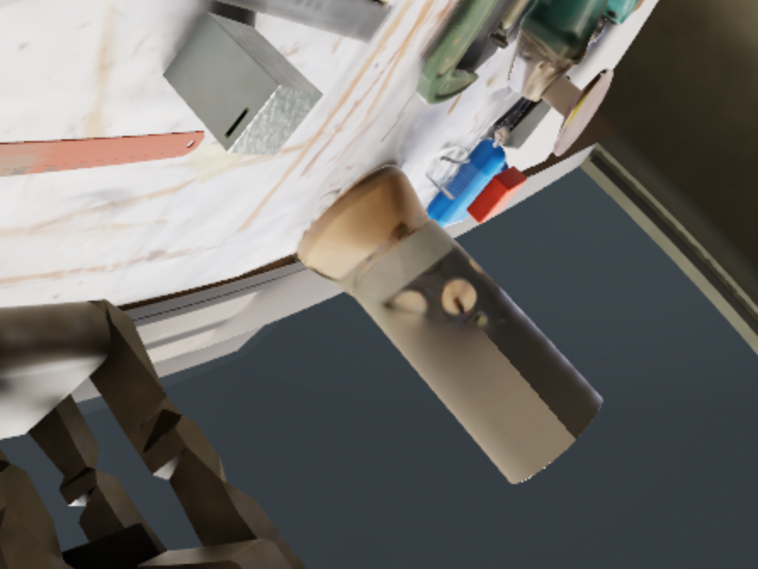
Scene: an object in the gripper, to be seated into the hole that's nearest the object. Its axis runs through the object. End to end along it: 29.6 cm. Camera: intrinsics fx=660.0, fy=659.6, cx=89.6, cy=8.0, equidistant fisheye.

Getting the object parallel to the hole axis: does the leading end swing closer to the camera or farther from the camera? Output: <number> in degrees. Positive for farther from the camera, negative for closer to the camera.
-9

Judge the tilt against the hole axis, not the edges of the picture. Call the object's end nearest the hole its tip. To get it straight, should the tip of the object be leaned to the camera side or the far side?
Lean it 9° to the camera side.

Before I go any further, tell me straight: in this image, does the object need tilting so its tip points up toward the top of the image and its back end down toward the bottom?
No

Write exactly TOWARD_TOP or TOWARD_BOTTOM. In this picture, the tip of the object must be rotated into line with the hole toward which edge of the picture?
TOWARD_BOTTOM

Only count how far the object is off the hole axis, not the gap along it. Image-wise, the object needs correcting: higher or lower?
Higher

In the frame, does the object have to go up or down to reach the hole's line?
It has to go up in the frame.

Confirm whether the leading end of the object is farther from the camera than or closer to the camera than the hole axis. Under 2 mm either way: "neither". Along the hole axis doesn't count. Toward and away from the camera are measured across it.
neither

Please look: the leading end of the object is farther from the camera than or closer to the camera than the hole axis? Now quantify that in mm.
Closer, 1 mm

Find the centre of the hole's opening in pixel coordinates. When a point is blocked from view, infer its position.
(236, 123)

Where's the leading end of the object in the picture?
(199, 142)

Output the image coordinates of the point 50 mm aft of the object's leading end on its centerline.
(121, 150)

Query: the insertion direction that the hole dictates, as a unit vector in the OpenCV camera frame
[0.73, 0.20, 0.65]

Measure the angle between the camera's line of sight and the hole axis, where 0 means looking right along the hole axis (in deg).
35°

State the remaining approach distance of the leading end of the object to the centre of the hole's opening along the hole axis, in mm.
25 mm

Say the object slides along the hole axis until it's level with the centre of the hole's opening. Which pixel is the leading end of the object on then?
(237, 145)

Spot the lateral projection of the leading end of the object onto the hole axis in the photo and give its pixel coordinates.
(199, 118)

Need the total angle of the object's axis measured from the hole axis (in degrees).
10°
